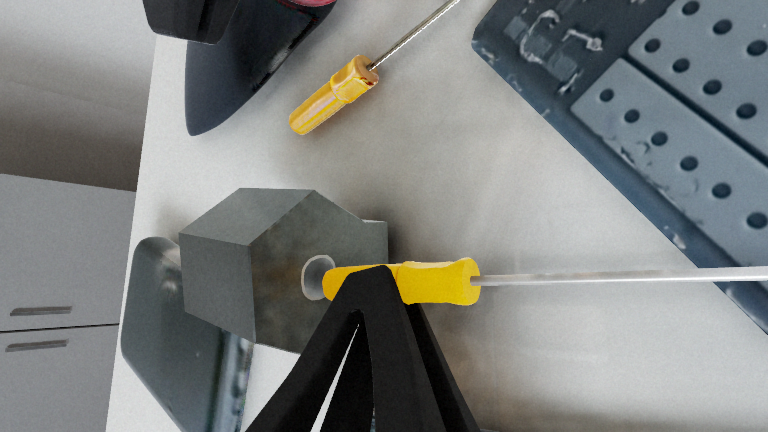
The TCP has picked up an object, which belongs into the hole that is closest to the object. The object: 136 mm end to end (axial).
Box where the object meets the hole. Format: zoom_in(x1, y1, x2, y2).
zoom_in(300, 210, 470, 380)
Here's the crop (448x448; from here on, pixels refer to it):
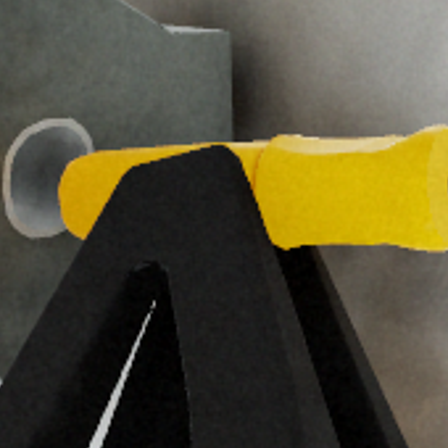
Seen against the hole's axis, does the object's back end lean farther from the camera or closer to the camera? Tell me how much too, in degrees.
5 degrees farther
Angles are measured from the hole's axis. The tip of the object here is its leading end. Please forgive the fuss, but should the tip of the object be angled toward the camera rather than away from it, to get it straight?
No
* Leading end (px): (80,196)
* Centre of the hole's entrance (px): (50,177)
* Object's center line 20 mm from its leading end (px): (207,193)
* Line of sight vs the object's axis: 48 degrees
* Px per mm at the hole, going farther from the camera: 5.7
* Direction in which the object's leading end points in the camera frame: [-0.82, 0.11, 0.56]
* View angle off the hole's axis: 41 degrees
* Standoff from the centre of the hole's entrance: 6.7 mm
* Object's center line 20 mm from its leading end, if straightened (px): (193,224)
